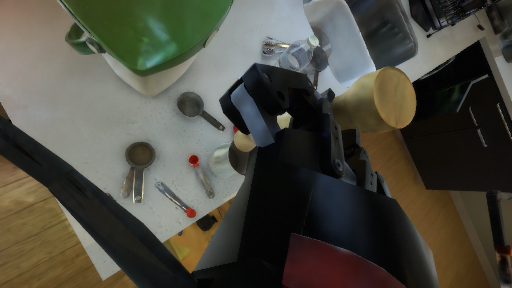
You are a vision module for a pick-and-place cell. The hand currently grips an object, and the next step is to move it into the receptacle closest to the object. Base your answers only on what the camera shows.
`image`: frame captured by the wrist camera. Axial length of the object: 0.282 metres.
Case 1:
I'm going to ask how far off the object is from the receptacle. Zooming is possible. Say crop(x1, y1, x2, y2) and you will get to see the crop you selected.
crop(180, 80, 310, 210)
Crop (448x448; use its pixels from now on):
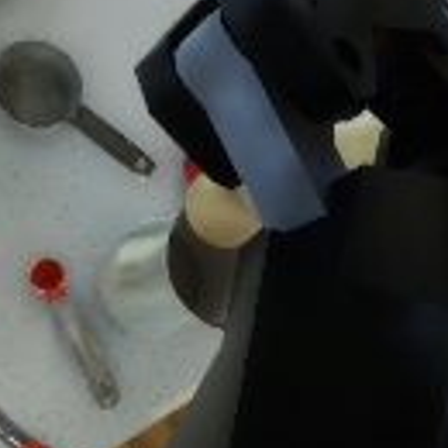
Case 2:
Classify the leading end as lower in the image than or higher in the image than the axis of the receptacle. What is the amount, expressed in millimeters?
Higher, 28.0 mm
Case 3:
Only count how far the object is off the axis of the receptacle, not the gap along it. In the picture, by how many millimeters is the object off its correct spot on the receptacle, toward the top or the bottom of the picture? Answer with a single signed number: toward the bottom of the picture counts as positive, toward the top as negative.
-28.0 mm
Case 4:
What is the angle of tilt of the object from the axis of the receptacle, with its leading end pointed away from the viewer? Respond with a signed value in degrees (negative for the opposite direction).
+5
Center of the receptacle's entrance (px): [235, 258]
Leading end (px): [223, 207]
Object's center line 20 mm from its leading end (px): [236, 203]
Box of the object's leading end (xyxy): [186, 168, 260, 246]
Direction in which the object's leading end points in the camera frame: [-0.37, 0.08, 0.93]
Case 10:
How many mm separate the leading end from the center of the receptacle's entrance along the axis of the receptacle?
Hard to tell from this far: roughly 0 to 27 mm. A closer look would help.
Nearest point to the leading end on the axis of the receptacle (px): [246, 255]
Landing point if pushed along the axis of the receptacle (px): [213, 211]
